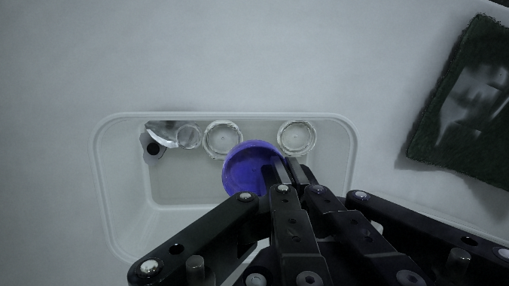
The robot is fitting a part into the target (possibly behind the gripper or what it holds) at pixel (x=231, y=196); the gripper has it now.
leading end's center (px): (253, 168)
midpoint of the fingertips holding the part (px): (281, 170)
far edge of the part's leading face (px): (256, 195)
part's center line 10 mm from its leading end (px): (255, 175)
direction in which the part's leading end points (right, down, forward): [-0.07, -0.33, 0.94]
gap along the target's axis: 5.4 mm
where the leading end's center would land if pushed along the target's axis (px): (253, 165)
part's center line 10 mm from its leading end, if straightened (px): (255, 176)

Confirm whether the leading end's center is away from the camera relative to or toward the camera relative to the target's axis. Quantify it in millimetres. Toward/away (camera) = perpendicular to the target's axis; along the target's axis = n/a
toward, 21.2 mm

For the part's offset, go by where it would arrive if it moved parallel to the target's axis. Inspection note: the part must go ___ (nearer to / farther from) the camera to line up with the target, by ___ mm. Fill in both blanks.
Farther from, 21.2 mm

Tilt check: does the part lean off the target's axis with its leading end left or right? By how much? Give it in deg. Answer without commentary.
right, 1°

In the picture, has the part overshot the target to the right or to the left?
It has overshot to the right.

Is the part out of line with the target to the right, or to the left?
right

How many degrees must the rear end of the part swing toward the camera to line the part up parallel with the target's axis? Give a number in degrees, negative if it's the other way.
-1
